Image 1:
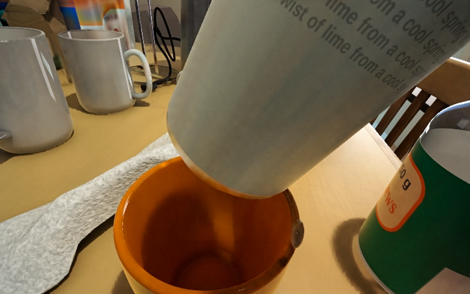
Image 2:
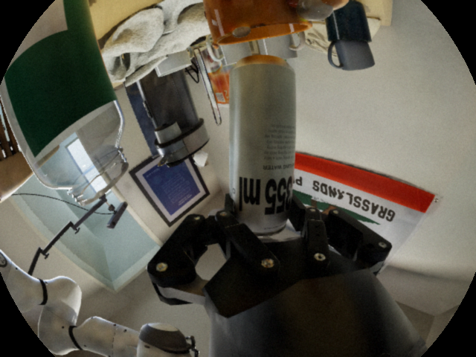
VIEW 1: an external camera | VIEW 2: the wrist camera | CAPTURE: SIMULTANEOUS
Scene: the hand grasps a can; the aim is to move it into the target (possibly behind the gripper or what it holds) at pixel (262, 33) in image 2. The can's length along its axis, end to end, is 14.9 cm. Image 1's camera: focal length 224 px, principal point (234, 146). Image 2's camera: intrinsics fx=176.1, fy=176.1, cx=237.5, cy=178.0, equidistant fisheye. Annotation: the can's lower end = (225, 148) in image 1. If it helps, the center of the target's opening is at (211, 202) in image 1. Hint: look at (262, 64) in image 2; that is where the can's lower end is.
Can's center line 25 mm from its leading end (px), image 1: (257, 106)
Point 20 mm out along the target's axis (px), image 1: (212, 171)
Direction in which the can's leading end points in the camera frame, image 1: [-0.49, 0.62, 0.61]
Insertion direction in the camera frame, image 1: [-0.08, 0.82, 0.57]
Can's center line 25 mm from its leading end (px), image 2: (262, 90)
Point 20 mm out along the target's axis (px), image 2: (268, 54)
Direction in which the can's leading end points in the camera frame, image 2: [0.00, -0.97, -0.25]
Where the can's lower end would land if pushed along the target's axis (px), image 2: (254, 35)
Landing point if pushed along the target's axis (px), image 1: (222, 194)

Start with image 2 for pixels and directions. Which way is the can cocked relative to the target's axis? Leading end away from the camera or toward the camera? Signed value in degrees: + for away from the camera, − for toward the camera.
+25

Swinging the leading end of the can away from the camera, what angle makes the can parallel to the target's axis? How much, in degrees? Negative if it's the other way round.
-25
